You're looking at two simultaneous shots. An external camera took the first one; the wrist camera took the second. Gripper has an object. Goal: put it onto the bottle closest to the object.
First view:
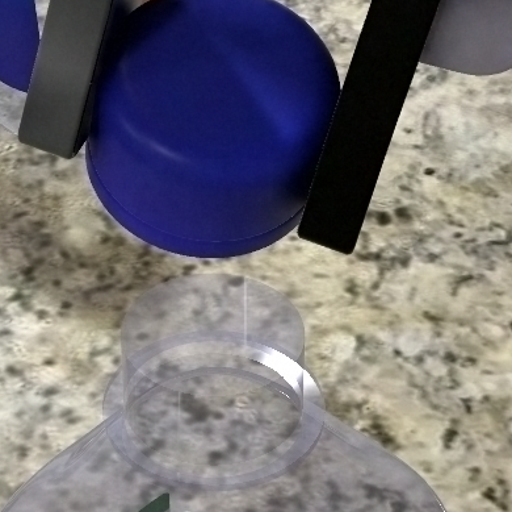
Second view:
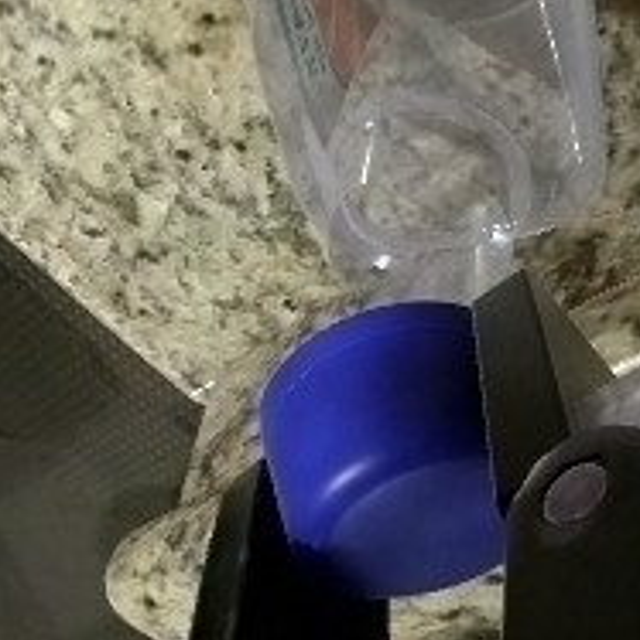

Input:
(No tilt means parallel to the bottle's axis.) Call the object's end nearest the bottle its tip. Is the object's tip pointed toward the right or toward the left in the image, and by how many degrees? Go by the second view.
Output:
Toward the left, 19°

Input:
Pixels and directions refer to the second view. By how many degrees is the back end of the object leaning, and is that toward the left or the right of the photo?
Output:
19°, toward the right.

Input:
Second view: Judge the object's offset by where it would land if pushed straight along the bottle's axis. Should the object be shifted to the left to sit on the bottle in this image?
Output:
No

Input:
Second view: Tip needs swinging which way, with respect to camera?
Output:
Away from the camera.

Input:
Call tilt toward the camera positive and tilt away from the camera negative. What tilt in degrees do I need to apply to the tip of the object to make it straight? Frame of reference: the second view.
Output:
-3°

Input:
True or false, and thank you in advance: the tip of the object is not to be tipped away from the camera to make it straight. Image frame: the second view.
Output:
False
